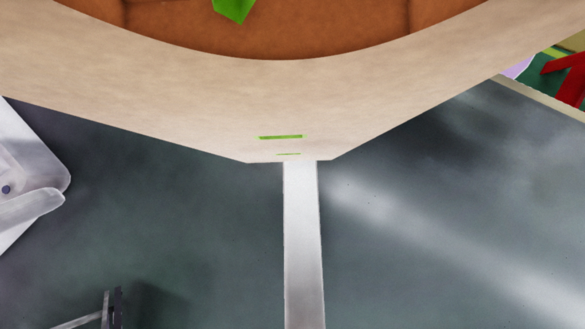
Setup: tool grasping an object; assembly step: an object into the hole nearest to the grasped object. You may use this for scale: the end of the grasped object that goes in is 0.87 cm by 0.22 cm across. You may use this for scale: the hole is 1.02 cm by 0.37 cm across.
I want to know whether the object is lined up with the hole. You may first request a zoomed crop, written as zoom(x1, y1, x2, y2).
zoom(180, 99, 410, 329)
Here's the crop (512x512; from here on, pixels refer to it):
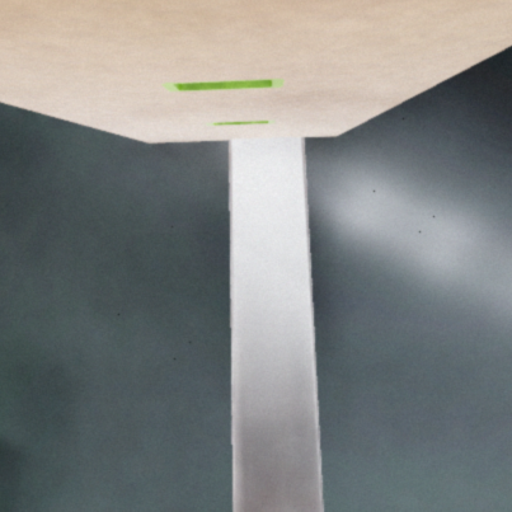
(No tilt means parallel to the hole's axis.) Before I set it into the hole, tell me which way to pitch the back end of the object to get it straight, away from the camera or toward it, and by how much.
Away from the camera by 3°
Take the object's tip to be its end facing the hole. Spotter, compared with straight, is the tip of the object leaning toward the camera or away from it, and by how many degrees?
Away from the camera, 3°
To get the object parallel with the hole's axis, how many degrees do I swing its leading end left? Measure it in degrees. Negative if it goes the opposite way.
1
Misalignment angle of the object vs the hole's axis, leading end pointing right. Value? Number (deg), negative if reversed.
1
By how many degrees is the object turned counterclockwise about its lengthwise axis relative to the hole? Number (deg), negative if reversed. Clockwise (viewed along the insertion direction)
2
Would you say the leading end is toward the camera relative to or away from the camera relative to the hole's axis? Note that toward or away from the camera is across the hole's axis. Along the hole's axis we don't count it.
Away
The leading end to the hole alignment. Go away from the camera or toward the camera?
Toward
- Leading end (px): x=266, y=138
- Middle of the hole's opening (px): x=224, y=85
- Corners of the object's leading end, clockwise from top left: x=228, y=138, x=304, y=136, x=303, y=139, x=230, y=141
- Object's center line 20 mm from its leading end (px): x=270, y=322
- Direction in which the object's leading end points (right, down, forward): [-0.02, -0.99, 0.12]
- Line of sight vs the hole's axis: 78°
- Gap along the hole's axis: 5.5 mm
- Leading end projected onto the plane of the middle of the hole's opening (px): x=264, y=90
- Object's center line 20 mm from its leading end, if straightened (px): x=273, y=319
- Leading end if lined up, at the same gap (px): x=225, y=137
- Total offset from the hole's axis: 5.8 mm
